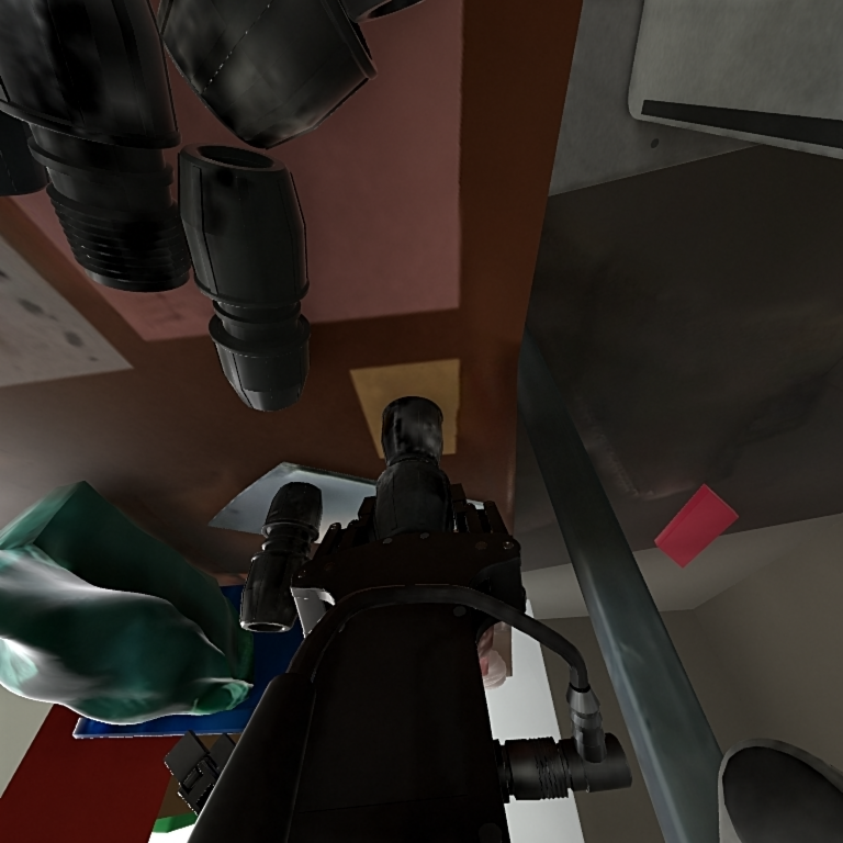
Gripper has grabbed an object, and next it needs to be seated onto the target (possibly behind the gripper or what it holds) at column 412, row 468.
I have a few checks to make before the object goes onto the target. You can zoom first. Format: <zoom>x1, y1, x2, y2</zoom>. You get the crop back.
<zoom>350, 390, 520, 560</zoom>
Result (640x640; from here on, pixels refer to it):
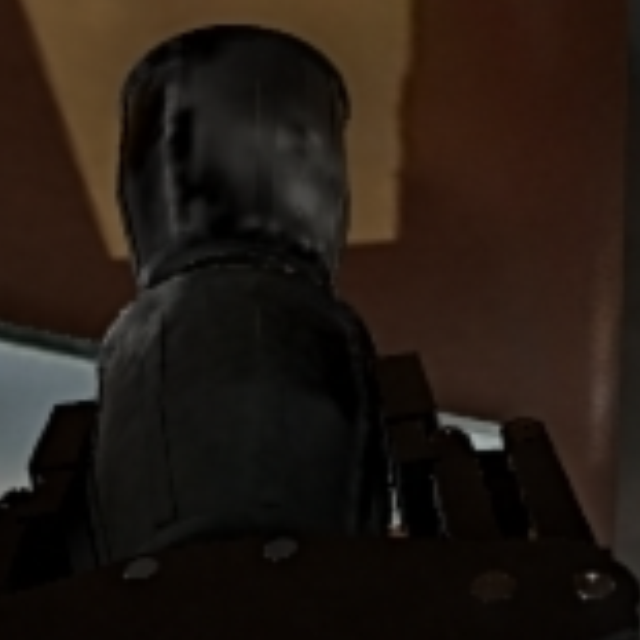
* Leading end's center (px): [239, 379]
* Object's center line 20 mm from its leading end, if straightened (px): [239, 493]
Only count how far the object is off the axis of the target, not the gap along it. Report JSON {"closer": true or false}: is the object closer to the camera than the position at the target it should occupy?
{"closer": true}
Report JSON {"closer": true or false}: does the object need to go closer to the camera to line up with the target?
{"closer": false}
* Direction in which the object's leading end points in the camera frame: [-0.04, -0.48, 0.88]
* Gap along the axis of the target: 20 mm
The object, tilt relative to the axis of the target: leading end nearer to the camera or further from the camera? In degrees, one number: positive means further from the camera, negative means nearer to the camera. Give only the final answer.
18
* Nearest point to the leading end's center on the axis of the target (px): [235, 392]
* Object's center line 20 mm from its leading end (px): [241, 467]
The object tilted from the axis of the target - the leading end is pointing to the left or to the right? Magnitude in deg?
1 deg left
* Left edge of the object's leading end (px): [96, 381]
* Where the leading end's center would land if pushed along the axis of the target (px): [238, 281]
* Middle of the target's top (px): [235, 295]
